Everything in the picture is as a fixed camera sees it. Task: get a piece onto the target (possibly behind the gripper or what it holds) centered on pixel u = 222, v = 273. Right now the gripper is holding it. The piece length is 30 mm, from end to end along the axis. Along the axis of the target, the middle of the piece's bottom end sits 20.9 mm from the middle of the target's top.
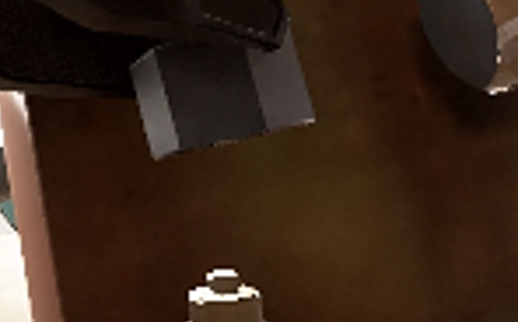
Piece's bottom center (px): (231, 141)
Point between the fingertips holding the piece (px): (234, 40)
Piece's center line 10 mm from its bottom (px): (214, 79)
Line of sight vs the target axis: 78°
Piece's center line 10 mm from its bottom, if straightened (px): (226, 77)
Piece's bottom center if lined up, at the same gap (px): (210, 142)
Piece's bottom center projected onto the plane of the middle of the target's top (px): (243, 274)

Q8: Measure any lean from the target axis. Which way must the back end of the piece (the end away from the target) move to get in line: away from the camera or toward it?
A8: Toward it

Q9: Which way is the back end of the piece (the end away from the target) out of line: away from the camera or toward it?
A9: Away from the camera

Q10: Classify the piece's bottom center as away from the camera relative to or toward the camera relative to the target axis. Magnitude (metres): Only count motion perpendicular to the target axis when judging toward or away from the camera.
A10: Hard to tell from this view: somewhere between 0.003 m toward and 0.008 m away. A closer look or another angle would help.

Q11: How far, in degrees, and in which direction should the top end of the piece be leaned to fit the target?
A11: 10° to the right

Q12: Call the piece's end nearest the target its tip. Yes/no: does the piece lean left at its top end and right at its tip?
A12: yes
